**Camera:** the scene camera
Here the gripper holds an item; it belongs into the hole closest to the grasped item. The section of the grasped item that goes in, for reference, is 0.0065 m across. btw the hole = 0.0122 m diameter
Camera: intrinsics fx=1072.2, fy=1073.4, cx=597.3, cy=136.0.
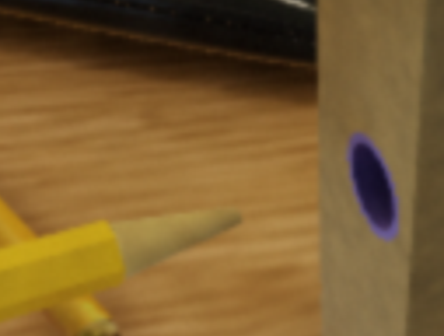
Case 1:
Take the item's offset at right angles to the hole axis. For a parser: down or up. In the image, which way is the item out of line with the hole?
up
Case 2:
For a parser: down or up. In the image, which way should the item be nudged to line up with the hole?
down
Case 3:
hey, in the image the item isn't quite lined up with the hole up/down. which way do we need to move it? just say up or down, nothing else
down
